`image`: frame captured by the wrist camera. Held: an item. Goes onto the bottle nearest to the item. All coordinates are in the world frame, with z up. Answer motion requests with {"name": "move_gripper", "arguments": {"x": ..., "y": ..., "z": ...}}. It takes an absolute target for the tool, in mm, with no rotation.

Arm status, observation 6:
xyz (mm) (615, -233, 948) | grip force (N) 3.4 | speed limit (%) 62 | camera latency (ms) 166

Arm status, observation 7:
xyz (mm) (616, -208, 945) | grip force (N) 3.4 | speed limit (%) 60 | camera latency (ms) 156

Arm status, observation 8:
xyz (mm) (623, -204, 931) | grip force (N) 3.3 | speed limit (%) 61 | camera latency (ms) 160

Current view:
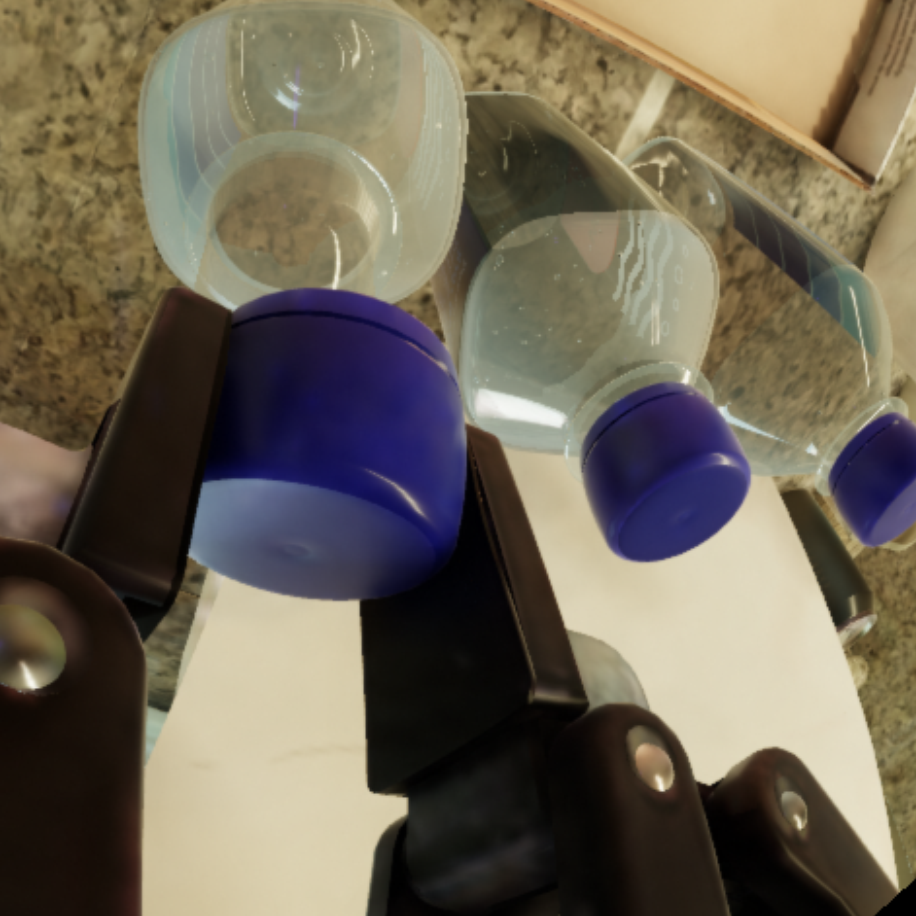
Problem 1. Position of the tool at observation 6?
(615, -233, 948)
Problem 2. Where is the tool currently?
(623, -204, 931)
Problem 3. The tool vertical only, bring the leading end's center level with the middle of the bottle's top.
{"name": "move_gripper", "arguments": {"x": 623, "y": -204, "z": 920}}
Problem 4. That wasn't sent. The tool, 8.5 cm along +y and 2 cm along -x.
{"name": "move_gripper", "arguments": {"x": 603, "y": -119, "z": 931}}
